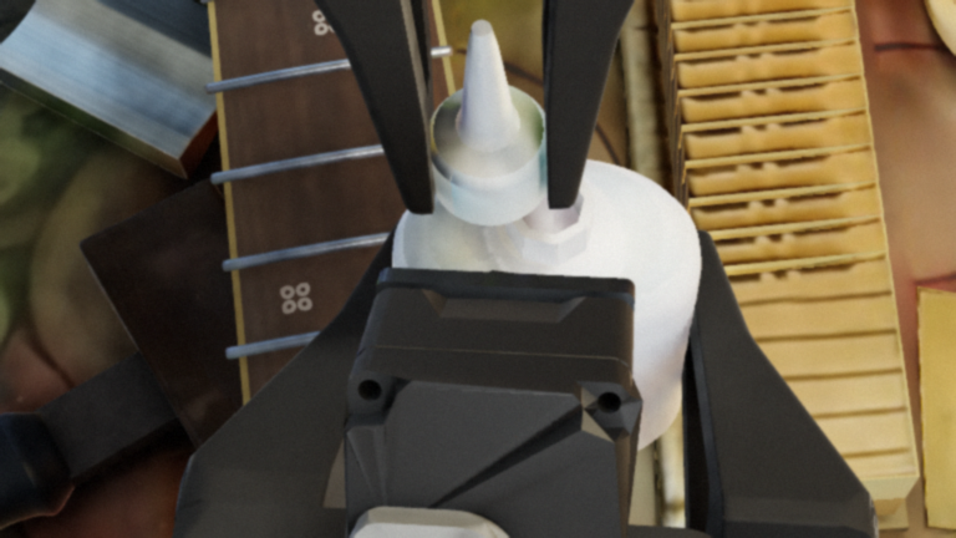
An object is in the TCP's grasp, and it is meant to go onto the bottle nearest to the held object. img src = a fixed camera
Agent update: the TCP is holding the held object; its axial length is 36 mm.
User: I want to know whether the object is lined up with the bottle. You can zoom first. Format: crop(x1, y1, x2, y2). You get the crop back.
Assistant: crop(250, 0, 630, 380)
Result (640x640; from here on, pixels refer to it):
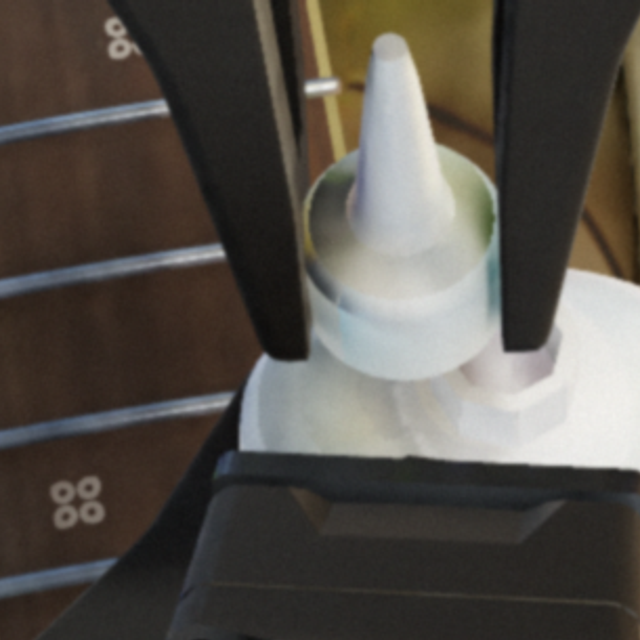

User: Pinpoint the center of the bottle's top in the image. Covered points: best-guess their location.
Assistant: [504, 342]

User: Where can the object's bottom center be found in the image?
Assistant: [406, 289]

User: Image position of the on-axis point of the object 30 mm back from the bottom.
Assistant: [392, 88]

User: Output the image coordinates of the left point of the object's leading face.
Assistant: [304, 295]

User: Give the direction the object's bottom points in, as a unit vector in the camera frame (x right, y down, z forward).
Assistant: [0.04, 0.43, 0.90]

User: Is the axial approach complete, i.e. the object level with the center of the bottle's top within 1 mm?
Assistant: no

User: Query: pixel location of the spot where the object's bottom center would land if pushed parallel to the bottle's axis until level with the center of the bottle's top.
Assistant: [408, 310]

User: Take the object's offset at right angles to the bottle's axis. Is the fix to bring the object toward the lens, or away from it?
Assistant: Toward the lens, 3.3 mm.

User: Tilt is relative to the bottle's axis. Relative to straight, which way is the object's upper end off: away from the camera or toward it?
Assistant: Its upper end is off away from the camera.

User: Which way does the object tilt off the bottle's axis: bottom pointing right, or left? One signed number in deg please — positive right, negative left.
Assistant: 0
